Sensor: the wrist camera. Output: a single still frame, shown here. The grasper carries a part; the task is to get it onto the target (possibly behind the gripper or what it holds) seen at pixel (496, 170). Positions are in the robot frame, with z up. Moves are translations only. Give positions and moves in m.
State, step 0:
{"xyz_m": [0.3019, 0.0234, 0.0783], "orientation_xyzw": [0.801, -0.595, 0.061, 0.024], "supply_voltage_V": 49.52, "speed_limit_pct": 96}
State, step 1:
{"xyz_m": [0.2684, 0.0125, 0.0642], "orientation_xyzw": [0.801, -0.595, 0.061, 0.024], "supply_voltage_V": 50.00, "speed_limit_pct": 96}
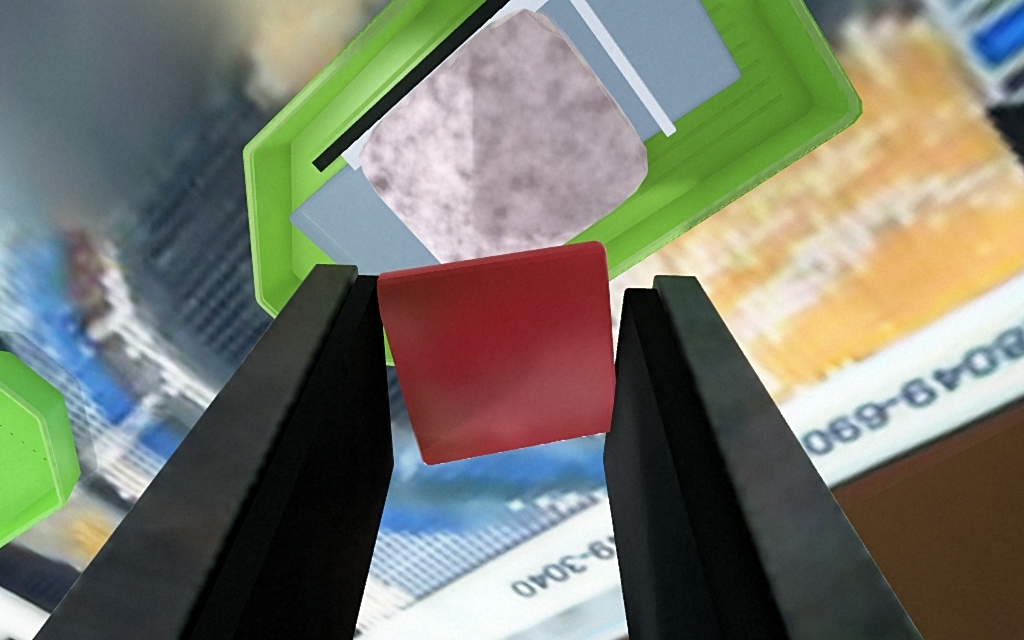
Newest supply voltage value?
50.00 V
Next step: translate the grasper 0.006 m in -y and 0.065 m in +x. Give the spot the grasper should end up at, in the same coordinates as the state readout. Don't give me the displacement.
[0.3334, 0.0065, 0.0642]
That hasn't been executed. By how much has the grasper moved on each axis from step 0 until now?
[-0.0335, -0.0109, -0.0141]
